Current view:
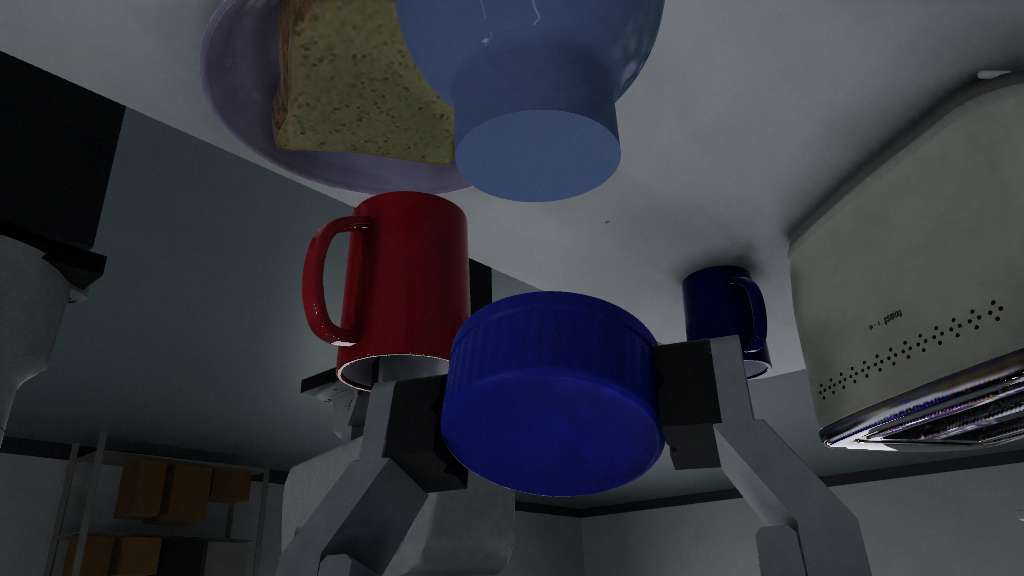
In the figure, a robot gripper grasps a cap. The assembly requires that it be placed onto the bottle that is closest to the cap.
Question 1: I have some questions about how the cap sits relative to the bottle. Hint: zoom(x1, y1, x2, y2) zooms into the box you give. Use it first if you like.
zoom(320, 16, 880, 576)
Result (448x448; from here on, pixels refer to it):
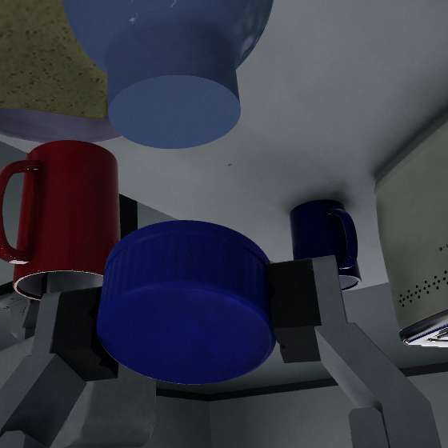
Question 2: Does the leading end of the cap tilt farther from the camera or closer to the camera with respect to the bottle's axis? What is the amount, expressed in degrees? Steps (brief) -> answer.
If it were straight, the cap would be seen about 72° from end-on
It's seen about 50° from end-on
Its rear end leans 72 - 50 = 22° closer to the camera, so its leading end points farther from the camera
So: 22° farther
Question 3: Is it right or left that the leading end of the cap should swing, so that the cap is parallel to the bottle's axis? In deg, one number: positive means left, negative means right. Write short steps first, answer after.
Leading end at (188, 278)
10 mm back along its center line: (186, 311)
If it were straight, that would be at (190, 319)
The difference has a component of 4.0 px left
At about 4.31 px/mm, that's 4.0 / 4.31 = 0.9 mm
Its rear end leans asin(0.9 / 10) = 5° that way, so its leading end points right
So: 5
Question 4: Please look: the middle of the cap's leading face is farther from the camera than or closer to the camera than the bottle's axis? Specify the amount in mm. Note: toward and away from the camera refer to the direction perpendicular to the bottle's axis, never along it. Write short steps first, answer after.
Leading end at (188, 278), bottle at (174, 115)
Gap along the axis ≈ 43.0 mm
Pushed straight on, it lands at (180, 127)
Its miss has a component of 11.9 px farther from the camera
Scale that way ≈ 2.08 px/mm
Offset = 11.9 / 2.08 = 5.7 mm
So: 5.7 mm farther
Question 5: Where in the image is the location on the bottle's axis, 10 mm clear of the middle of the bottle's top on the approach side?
(176, 148)
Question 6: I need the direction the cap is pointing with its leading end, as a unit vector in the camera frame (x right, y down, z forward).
[0.09, -0.70, 0.71]
